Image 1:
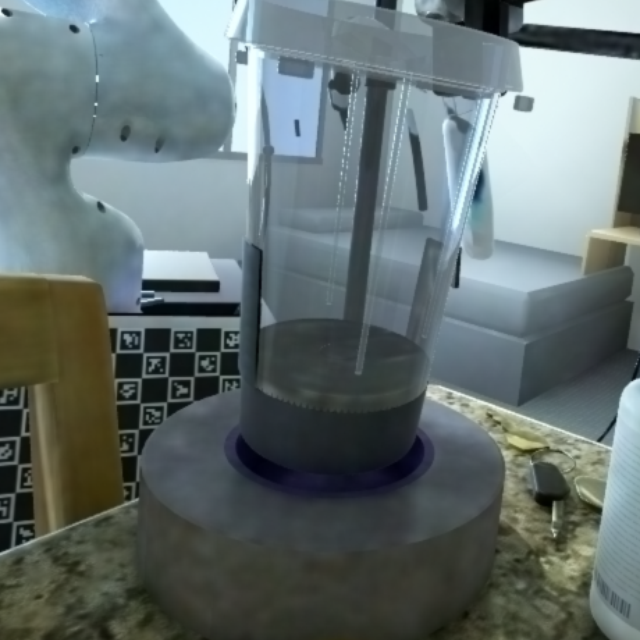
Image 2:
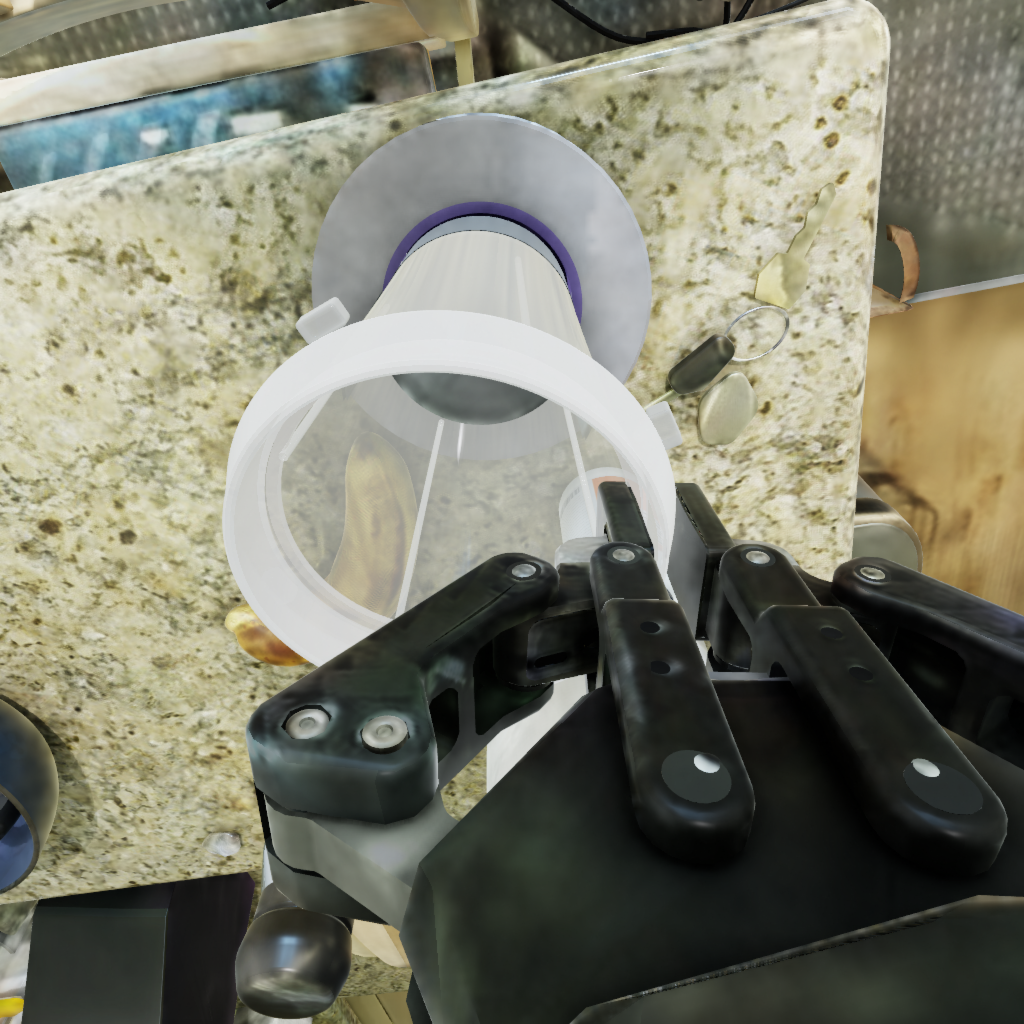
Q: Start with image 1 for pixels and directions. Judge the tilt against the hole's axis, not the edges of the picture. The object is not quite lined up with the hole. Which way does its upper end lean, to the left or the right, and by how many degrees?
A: To the right, 2°

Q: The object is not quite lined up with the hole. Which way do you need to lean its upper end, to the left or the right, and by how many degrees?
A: To the left, 2°

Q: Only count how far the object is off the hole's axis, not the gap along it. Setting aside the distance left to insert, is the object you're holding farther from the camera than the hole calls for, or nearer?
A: Farther

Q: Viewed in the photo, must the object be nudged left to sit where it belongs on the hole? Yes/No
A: No

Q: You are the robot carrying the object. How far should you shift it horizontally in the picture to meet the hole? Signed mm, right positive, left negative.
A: +2 mm

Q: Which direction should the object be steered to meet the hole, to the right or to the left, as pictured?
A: It should be steered to the right.

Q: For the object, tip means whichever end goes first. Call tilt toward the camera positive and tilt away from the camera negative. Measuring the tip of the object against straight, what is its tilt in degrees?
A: -5°

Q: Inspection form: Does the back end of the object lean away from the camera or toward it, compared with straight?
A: The back end leans 5° toward the camera.

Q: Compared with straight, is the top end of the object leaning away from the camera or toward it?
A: Toward
